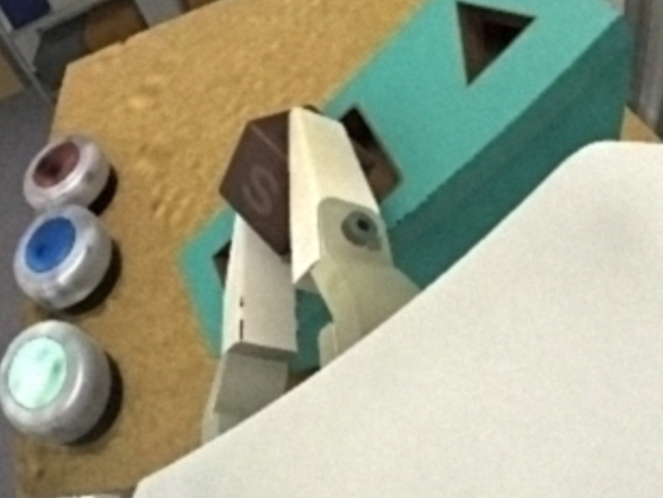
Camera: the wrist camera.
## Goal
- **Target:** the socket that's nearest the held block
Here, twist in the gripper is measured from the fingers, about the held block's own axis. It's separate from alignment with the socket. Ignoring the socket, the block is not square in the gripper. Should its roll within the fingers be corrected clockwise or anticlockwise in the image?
Clockwise

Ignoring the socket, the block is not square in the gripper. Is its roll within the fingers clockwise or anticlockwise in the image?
Anticlockwise

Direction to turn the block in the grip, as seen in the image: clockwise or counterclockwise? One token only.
clockwise

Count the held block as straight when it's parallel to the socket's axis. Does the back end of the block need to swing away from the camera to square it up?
Yes

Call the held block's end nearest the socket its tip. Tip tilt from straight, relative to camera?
6.5° away from the camera.

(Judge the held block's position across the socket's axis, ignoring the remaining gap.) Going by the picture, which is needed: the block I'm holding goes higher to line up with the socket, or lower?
lower

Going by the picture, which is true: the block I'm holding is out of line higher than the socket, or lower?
higher

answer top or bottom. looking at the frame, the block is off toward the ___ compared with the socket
top

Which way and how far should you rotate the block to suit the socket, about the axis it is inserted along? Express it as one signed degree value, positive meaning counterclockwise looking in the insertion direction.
-10.1°

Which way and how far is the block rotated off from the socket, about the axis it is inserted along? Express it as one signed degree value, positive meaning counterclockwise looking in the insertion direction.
+10.1°

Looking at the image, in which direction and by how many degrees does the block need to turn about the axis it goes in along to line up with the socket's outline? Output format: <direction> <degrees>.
clockwise 10.1

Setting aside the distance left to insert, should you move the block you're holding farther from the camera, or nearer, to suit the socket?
Nearer

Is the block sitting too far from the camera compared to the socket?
Yes

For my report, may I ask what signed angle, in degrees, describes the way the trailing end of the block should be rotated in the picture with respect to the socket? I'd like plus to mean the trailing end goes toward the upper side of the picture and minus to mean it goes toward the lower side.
+21.1°

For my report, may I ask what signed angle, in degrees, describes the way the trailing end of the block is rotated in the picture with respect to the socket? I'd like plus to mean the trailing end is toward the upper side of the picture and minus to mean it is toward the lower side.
-21.1°

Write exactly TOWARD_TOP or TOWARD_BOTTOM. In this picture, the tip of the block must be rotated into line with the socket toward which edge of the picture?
TOWARD_BOTTOM
